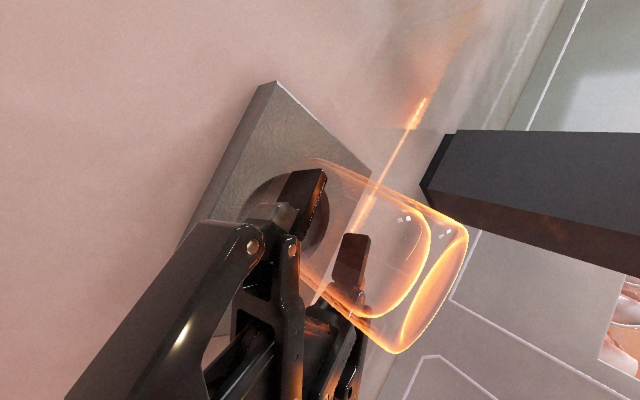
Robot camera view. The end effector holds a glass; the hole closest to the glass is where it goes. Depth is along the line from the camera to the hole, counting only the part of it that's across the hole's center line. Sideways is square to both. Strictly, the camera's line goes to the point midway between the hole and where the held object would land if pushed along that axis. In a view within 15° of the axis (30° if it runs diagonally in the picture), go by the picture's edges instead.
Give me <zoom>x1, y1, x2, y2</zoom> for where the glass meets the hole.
<zoom>190, 30, 500, 340</zoom>
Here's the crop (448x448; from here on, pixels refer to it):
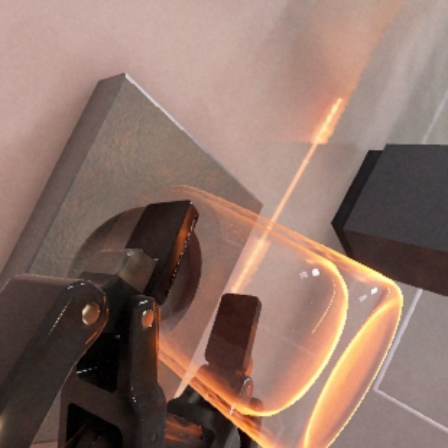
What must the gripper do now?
Tilt the glass's rear end 4° toward the top of the picture, pivoting on its leading end. Move the glass 17 mm toward the bottom of the picture and 4 mm nearer to the camera. Then push it straight in.
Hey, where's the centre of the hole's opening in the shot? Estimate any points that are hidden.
(143, 284)
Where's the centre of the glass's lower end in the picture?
(170, 259)
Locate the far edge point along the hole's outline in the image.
(189, 307)
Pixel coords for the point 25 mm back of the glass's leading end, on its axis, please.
(201, 280)
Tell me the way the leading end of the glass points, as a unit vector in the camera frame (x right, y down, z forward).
[-0.62, -0.34, 0.71]
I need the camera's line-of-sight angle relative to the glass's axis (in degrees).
43
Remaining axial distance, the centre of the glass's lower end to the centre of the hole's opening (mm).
3 mm
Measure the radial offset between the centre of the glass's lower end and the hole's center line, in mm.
18
